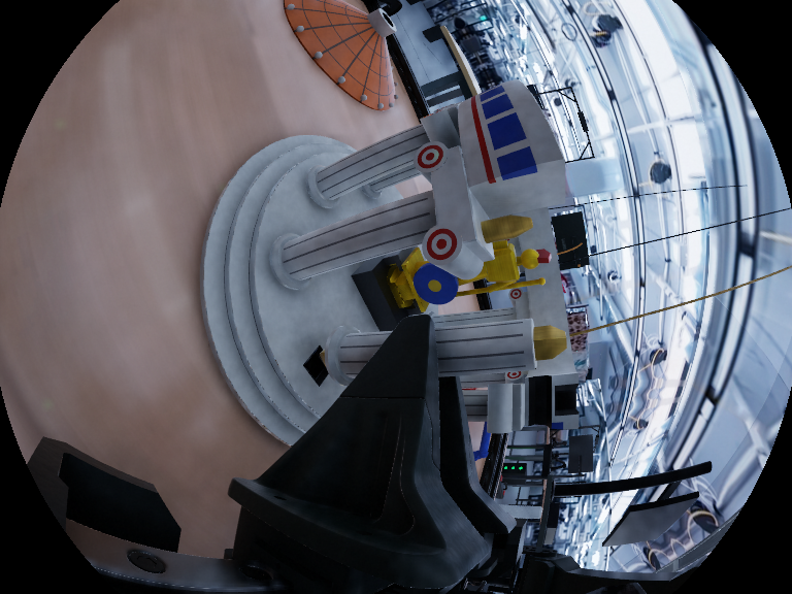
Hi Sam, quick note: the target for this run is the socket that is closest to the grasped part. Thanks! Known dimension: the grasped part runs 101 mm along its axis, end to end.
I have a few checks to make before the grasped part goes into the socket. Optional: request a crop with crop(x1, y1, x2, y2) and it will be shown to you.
crop(270, 280, 390, 400)
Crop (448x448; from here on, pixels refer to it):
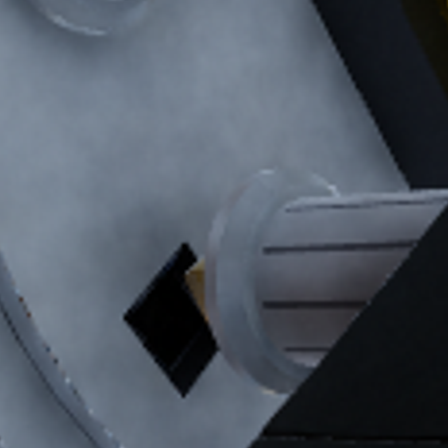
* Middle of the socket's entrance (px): [184, 319]
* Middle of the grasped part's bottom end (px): [210, 283]
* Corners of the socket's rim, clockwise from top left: [185, 244], [236, 320], [183, 393], [126, 317]
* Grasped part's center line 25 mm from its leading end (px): [366, 280]
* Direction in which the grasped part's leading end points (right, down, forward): [-0.84, 0.14, 0.52]
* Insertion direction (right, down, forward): [-0.85, 0.14, 0.51]
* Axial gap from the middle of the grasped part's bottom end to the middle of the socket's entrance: 10 mm
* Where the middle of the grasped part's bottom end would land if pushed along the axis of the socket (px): [160, 283]
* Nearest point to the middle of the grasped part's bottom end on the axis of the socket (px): [235, 321]
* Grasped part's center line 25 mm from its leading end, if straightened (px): [366, 281]
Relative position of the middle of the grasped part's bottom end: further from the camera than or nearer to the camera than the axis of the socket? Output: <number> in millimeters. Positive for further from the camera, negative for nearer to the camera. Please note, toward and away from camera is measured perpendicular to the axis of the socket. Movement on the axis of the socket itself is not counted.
-4
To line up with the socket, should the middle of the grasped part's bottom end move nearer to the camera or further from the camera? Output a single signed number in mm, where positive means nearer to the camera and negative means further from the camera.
-4
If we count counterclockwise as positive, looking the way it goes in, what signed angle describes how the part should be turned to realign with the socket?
9°
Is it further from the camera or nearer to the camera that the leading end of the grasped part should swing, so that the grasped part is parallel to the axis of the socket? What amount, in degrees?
0°
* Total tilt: 0°
